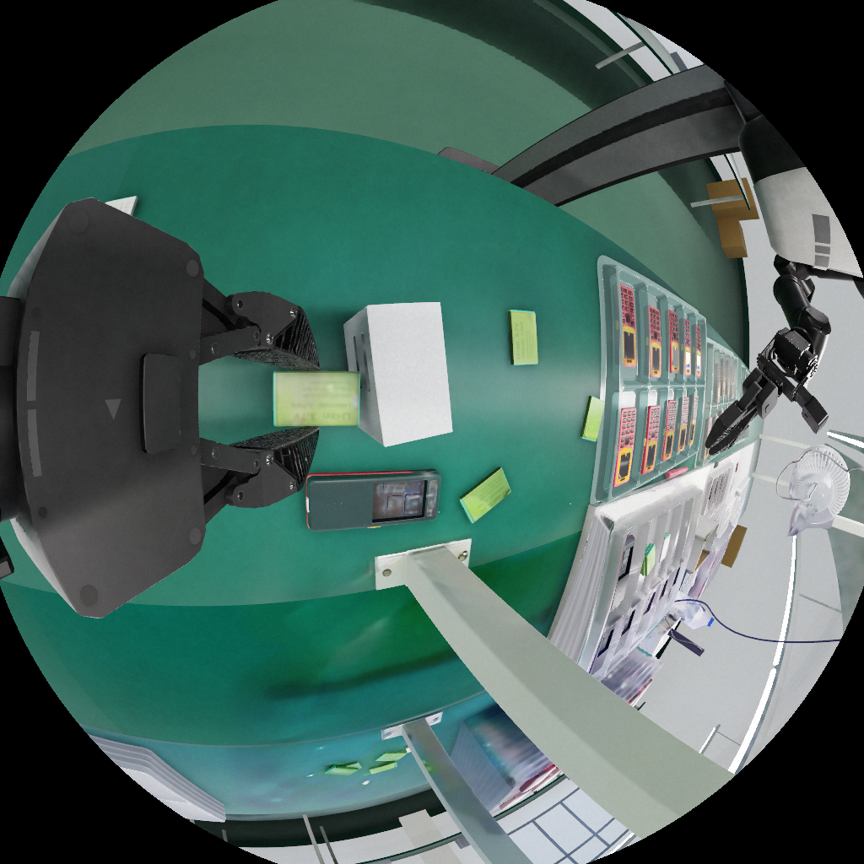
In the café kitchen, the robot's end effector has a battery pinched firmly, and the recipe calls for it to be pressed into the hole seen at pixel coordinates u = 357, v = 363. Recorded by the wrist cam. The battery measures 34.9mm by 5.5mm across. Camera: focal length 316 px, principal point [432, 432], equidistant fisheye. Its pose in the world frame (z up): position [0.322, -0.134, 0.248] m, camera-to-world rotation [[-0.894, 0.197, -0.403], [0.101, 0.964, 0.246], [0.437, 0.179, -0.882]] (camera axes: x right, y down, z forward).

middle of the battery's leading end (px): [359, 398]
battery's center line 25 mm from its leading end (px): [321, 398]
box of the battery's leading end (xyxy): [358, 371, 361, 426]
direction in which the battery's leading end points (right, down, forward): [0.95, -0.01, 0.32]
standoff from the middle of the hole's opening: 4.6 mm
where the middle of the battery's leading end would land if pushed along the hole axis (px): [366, 397]

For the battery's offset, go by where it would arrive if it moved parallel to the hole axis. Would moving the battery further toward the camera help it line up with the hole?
No

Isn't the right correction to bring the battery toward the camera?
No

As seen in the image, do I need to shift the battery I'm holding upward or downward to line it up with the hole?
upward

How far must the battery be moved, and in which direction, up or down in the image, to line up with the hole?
23.6 mm up

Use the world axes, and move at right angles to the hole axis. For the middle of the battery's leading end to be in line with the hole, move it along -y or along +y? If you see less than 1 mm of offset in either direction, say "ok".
-y

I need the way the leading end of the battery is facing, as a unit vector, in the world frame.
[-0.98, 0.16, 0.13]

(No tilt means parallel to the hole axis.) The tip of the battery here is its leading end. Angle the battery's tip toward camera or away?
away

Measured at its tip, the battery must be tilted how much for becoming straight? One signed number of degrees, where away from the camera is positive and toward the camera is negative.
+7°

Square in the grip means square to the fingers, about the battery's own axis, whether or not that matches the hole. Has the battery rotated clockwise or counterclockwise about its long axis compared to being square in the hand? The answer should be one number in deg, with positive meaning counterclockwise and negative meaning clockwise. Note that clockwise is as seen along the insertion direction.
-5

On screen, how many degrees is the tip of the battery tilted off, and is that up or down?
10°, down

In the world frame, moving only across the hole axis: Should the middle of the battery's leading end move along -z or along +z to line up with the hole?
-z

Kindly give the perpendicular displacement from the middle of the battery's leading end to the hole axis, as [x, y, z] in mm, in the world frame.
[0.0, -22.8, -14.0]
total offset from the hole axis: 26.7 mm
